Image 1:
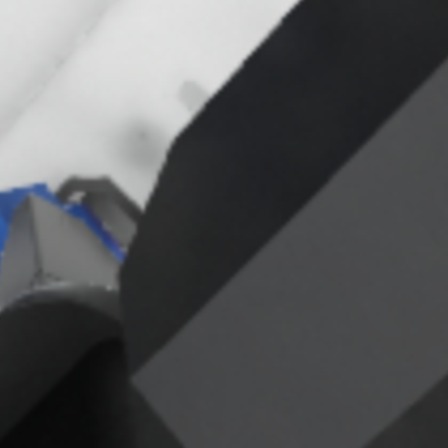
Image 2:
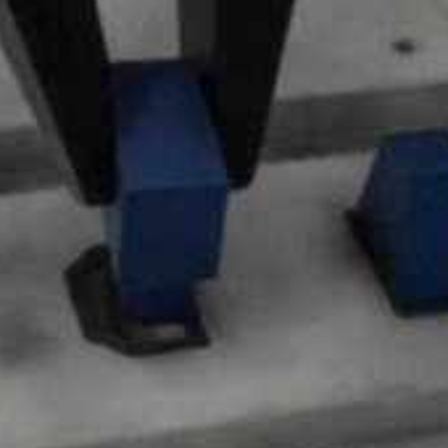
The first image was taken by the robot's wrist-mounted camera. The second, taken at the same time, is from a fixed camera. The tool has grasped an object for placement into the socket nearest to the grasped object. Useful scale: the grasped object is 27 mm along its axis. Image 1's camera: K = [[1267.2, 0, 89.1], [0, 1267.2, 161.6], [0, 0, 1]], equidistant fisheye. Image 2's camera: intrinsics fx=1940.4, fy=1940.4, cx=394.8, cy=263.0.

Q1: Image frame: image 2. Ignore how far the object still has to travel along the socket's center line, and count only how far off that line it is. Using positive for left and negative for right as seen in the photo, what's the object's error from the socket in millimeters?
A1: -2 mm

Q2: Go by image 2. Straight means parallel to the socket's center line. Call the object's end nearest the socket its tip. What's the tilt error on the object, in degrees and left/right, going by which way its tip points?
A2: 3° left

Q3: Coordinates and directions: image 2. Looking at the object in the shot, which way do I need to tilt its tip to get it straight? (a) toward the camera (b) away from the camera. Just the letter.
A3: a

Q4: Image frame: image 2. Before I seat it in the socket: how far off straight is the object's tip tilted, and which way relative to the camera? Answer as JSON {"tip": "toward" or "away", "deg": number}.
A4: {"tip": "away", "deg": 10}
